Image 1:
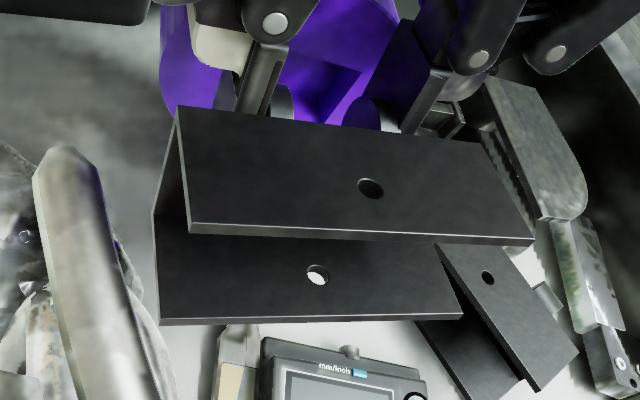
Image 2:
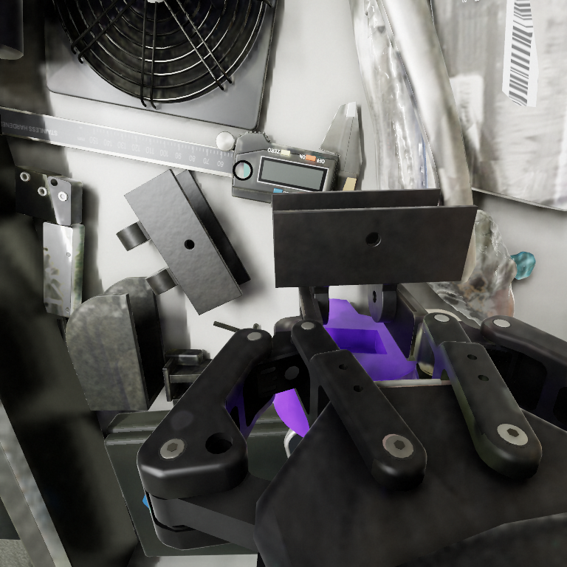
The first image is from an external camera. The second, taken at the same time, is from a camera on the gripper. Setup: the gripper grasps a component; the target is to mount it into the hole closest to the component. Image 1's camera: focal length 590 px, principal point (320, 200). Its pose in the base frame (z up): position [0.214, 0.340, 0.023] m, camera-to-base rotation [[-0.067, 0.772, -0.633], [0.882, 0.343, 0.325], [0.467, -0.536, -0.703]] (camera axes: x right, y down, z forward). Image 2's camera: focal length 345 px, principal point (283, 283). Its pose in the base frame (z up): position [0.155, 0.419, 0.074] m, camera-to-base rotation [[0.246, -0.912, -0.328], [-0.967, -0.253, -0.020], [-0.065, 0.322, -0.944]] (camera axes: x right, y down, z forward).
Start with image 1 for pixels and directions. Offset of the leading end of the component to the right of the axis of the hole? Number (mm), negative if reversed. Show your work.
Leading end at (308, 105), hole at (287, 85)
Gap along the axis ≈ 15.2 mm
Pushed straight in, it lands at (301, 66)
Its miss has a component of 17.5 px to the right
Scale that way ≈ 3.4 px/mm
Offset = 17.5 / 3.4 = 5.1 mm
Final answer: 5.1
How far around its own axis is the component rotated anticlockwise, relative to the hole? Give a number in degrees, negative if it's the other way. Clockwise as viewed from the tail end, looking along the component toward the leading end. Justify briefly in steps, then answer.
Across its leading end, its midline runs from (245, 96) to (365, 113)
Matched to the hole, that would run from (247, 91) to (362, 118)
So it's rolled about 6° anticlockwise
Final answer: 6
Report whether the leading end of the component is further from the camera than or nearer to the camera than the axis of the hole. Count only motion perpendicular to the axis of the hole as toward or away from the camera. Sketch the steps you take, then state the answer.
Image 1: leading end at (308, 105), hole at (287, 85)
Image 2: leading end at (348, 319), hole at (345, 339)
Let g be the gap along the axis, d the offset away from image 1's camera, and s the offset to the right in image 1
s ≈ 5.1 mm
In image 1 it looks 6.1 mm out along the axis: 0.72 g + 0.7 d - 0.01 s = 6.1
In image 2 it looks 0.5 mm across the axis (right is positive): -0.65 d - 0.76 s = 0.5
Solving: g = 15.1 mm, d = -6.7 mm
Final answer: Nearer
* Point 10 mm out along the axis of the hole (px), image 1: (290, 110)
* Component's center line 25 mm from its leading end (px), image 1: (329, 171)
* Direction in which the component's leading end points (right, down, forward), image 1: [-0.22, -0.75, 0.62]
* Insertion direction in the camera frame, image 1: [-0.13, -0.83, 0.54]
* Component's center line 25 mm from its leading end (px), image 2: (351, 272)
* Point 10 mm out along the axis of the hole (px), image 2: (347, 322)
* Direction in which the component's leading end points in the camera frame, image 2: [0.02, 0.89, 0.45]
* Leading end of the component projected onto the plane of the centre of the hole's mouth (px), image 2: (345, 347)
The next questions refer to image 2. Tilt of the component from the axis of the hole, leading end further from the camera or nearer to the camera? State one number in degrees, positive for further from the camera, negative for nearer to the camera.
8
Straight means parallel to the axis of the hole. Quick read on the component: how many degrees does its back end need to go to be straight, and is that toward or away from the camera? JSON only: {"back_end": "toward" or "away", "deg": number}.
{"back_end": "away", "deg": 8}
